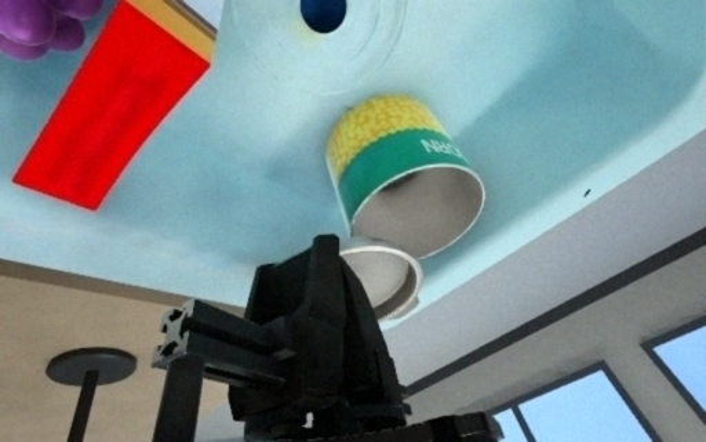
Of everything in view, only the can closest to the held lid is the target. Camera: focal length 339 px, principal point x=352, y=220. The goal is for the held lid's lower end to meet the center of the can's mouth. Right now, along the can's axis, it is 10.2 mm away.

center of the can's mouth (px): x=418, y=221
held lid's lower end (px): x=347, y=280
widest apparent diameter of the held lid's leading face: 128 px
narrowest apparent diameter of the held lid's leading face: 74 px
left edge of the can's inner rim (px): x=354, y=245
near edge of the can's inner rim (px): x=408, y=173
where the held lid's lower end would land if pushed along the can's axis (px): x=342, y=260
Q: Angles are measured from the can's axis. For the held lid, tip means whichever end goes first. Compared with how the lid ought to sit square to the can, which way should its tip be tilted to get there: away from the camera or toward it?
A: Toward it
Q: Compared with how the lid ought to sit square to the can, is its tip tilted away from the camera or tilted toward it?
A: Away from the camera
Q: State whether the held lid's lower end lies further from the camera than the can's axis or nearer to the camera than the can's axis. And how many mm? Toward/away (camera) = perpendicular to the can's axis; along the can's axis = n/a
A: 8 mm further
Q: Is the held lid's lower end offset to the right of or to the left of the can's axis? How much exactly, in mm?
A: 37 mm left
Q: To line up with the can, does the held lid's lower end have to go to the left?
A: no
